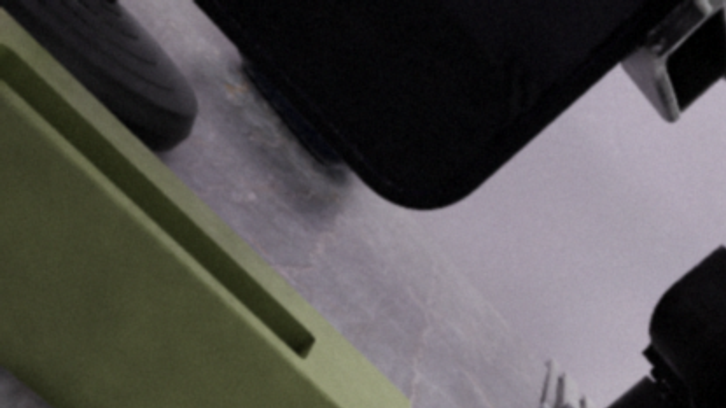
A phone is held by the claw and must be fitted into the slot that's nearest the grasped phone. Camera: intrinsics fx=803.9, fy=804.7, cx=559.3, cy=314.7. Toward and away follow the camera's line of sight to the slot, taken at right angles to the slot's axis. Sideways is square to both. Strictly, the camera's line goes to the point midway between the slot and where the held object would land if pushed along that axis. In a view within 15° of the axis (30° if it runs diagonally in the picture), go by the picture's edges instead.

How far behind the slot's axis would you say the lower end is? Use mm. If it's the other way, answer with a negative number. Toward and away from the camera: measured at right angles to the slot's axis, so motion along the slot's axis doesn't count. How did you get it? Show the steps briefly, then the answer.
Lower end at (285, 90), slot at (158, 206)
Gap along the axis ≈ 33.1 mm
Pushed straight in, it lands at (163, 204)
Its miss has a component of 4.6 px away from the viewer
Scale that way ≈ 1.66 px/mm
Offset = 4.6 / 1.66 = 2.8 mm
=> 2.8
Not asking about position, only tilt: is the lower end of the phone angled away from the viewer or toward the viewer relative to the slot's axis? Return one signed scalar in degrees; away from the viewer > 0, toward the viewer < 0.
7
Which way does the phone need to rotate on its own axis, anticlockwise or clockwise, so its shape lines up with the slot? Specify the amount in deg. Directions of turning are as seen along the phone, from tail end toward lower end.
Anticlockwise, 2 degrees
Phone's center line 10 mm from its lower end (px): (321, 55)
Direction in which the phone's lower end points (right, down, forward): [-0.76, 0.62, 0.20]
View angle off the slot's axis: 71 degrees
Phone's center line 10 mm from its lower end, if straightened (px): (322, 55)
